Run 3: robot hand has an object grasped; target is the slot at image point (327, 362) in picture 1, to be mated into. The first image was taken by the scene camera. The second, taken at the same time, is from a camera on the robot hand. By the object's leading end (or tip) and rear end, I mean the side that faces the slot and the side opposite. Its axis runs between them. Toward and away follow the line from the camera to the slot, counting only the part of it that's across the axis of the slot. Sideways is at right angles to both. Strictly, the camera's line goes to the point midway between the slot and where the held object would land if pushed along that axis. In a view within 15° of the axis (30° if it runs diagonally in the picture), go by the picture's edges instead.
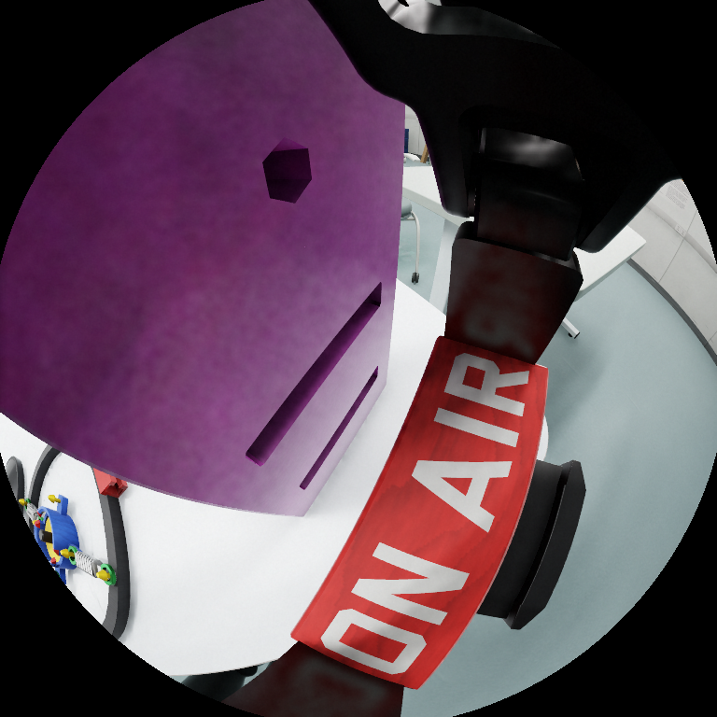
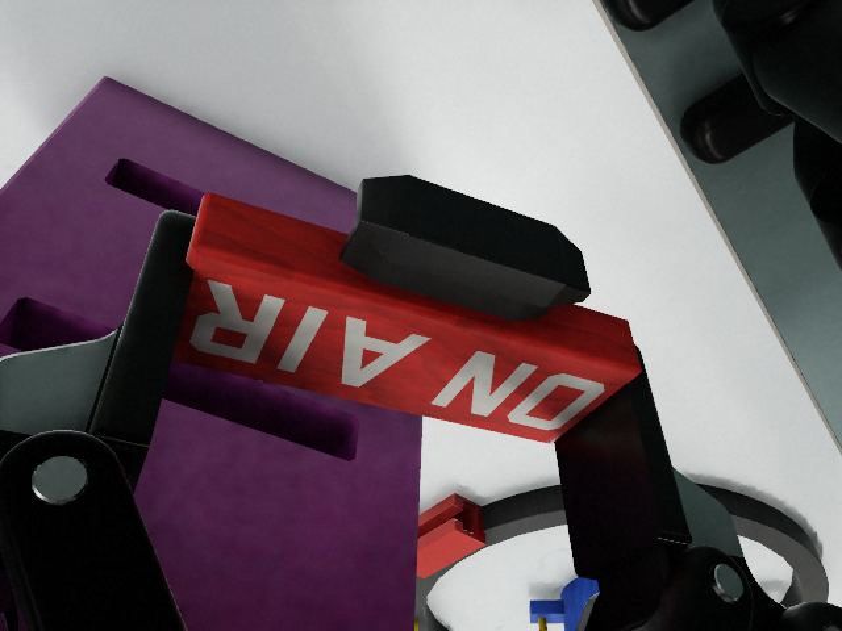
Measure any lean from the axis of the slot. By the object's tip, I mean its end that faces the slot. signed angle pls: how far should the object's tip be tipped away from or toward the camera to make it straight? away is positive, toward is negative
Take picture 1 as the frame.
-6°

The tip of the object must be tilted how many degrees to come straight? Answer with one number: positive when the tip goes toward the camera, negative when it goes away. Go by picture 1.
+6°

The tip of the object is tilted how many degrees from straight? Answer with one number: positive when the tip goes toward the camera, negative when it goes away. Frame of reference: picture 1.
-6°

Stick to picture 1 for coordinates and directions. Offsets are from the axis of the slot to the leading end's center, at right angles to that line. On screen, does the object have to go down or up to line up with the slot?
Up

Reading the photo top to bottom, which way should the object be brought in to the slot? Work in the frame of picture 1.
Toward the top

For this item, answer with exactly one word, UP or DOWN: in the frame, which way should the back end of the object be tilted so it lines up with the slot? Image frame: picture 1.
DOWN

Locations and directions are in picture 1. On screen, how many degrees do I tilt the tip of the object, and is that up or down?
5°, up

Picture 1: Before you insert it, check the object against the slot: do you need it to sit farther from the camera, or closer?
Farther
